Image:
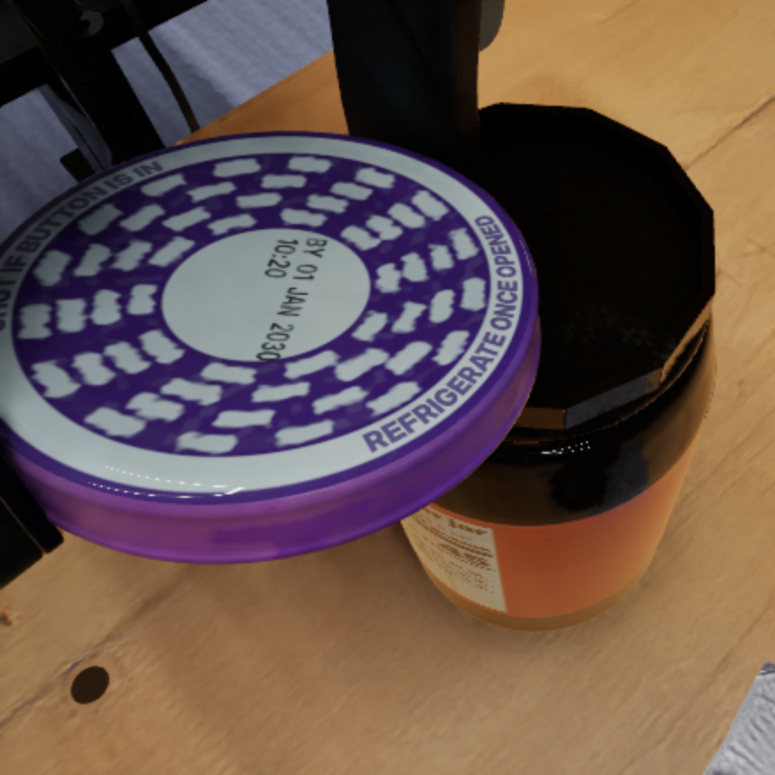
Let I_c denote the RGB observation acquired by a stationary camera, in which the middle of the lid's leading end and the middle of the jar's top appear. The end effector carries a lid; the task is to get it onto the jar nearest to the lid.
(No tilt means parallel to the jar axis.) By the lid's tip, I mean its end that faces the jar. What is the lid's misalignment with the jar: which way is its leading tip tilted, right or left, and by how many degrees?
Left, 8.0 degrees
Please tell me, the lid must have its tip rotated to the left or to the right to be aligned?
To the right.
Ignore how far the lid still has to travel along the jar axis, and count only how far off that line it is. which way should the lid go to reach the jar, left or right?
right
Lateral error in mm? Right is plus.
-36.8 mm
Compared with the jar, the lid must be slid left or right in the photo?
Right
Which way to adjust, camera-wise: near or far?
Far.
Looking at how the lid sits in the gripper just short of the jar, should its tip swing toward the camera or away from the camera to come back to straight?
Its tip should swing 11.9° away from the camera.
